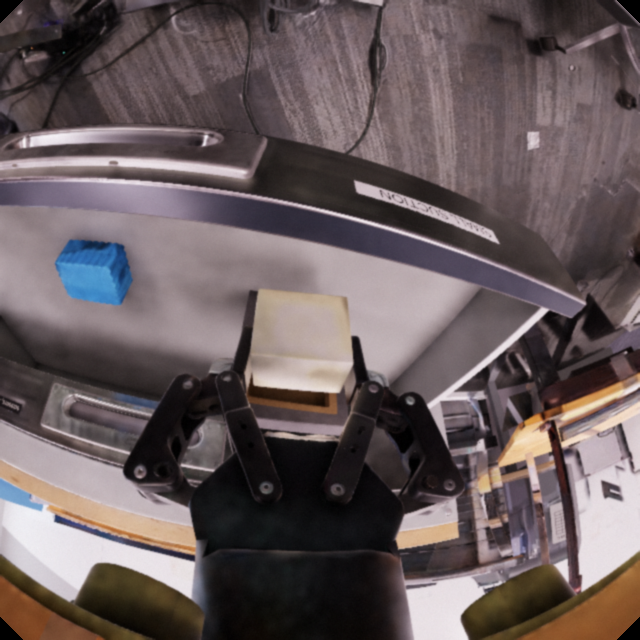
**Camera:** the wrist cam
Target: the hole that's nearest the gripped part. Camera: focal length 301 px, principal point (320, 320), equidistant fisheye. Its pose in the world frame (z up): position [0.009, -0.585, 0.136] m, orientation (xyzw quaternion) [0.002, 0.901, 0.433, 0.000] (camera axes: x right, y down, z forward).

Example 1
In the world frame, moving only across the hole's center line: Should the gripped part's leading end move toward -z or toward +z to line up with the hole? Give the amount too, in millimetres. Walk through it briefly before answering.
Move to the right ≈ -1.0 mm, along [-0.92, 0.26, 0.28]
Move further from the camera ≈ 2.3 mm, along [-0.27, 0.08, -0.96]
z: -1.0 × 0.28 + 2.3 × -0.96 = -2.5 mm
Answer: 2.5 mm -z
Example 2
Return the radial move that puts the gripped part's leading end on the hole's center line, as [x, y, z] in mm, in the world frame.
[0.3, -0.1, -2.5]
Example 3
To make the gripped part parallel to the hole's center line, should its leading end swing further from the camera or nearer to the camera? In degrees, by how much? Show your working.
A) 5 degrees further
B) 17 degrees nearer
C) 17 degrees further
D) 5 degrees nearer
Leading end at (297, 358)
30 mm back along its center line: (302, 333)
If it were straight, that would be at (308, 331)
The difference has a component of 3.3 px nearer to the camera
At about 1.4 px/mm, that's 3.3 / 1.4 = 2.4 mm
Its rear end leans asin(2.4 / 30) = 5° that way, so its leading end points further from the camera
Answer: D
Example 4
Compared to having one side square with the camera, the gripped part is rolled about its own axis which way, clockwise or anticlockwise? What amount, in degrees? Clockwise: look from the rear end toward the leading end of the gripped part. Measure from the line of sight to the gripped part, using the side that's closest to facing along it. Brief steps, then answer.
Across its leading end, its midline runs from (255, 354) to (338, 361)
Square to the camera, that would run from (256, 350) to (338, 365)
So it's rolled about 7° anticlockwise
Answer: 7 degrees anticlockwise
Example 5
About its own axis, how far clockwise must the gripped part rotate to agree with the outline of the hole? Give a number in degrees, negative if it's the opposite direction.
1
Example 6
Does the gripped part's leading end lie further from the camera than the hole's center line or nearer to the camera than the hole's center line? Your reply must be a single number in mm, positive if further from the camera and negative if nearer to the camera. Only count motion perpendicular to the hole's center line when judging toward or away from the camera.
-2.3
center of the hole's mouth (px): (290, 371)
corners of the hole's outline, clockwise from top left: (255, 337), (328, 348), (329, 407), (246, 397)
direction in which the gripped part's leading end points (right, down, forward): [-0.15, 0.58, 0.80]
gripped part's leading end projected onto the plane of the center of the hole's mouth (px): (290, 374)
